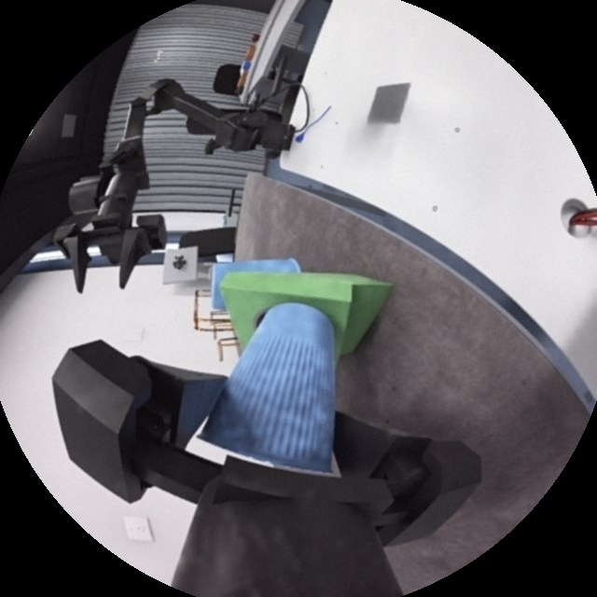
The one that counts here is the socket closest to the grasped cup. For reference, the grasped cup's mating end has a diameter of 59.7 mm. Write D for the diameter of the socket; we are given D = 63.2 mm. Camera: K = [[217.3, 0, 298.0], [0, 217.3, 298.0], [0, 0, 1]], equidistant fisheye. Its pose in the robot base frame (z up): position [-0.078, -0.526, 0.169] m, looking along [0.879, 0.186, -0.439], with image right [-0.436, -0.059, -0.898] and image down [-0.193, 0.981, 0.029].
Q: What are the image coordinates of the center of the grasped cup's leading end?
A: (298, 326)
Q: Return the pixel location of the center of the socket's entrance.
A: (288, 333)
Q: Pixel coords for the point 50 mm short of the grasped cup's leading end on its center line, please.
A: (284, 381)
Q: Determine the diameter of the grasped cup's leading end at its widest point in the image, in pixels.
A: 69 px
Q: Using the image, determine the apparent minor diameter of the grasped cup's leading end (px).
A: 42 px
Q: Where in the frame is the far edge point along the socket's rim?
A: (284, 350)
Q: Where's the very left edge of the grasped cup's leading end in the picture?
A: (265, 317)
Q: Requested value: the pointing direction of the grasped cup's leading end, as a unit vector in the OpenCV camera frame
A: [0.20, -0.69, 0.70]
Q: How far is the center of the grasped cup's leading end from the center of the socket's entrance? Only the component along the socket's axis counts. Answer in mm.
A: 7 mm
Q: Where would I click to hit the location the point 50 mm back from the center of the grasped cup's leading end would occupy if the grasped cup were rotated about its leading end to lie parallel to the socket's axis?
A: (284, 381)
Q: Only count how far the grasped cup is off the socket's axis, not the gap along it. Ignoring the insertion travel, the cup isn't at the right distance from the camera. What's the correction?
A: Move it farther from the camera.
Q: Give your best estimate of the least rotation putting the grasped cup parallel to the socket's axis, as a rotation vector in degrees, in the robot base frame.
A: [0, 0, 0]
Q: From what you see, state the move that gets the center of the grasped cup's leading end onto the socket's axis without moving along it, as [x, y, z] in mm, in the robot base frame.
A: [16.1, 16.8, 2.7]
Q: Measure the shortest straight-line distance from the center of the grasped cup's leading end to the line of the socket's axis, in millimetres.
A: 23 mm
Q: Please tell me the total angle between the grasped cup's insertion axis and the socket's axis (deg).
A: 0°
